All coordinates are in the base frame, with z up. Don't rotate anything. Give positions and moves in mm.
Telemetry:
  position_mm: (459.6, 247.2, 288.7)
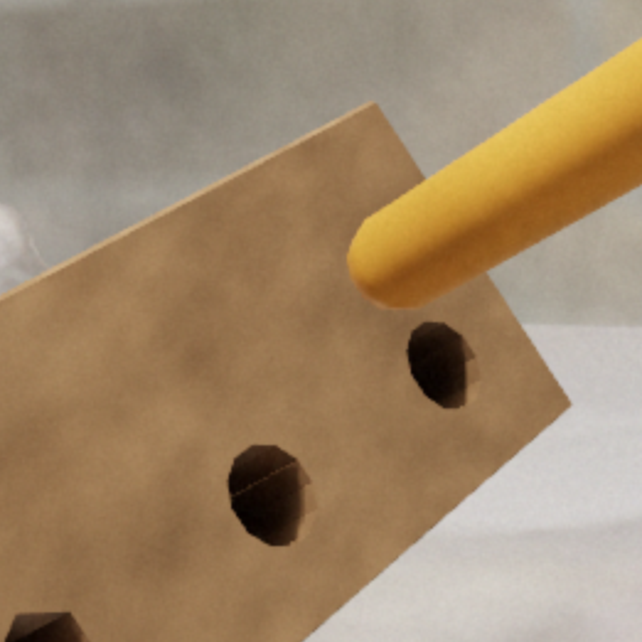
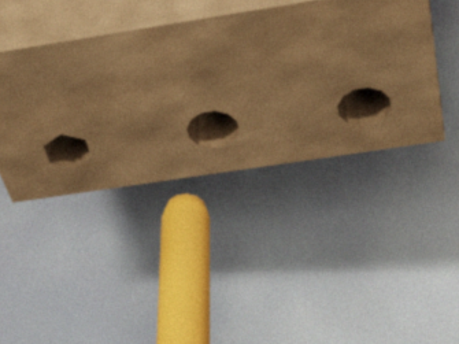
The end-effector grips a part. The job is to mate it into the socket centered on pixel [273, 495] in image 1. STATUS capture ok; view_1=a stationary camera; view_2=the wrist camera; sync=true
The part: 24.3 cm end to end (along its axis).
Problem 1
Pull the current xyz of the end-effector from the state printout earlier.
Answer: (459.6, 247.2, 288.7)
